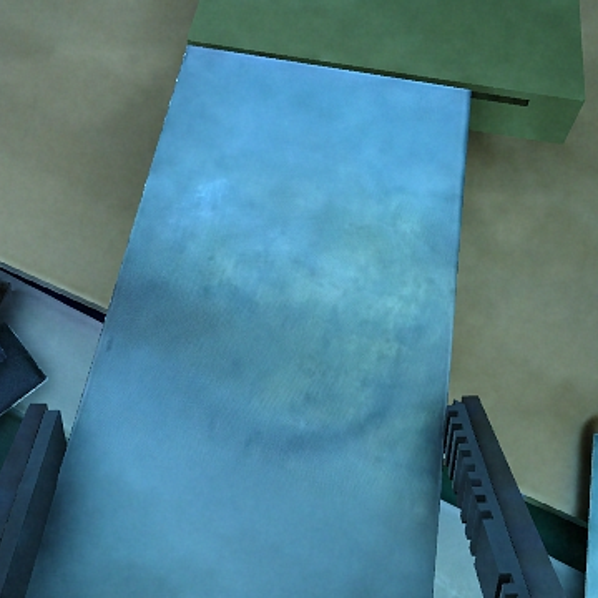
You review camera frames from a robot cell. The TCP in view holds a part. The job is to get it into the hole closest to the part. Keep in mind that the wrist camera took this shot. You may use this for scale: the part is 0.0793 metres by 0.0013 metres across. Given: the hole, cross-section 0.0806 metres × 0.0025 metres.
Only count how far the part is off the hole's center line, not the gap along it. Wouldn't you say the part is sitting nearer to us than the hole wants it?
Yes
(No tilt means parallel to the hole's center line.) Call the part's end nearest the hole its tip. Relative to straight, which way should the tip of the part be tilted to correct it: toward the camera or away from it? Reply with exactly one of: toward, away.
away
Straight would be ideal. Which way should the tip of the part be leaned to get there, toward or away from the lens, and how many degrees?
Away from the lens, 4°
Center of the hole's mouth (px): [386, 81]
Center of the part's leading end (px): [328, 68]
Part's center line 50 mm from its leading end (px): [300, 217]
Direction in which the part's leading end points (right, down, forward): [0.16, -0.87, 0.46]
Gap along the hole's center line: 3.3 mm
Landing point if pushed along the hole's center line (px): [329, 60]
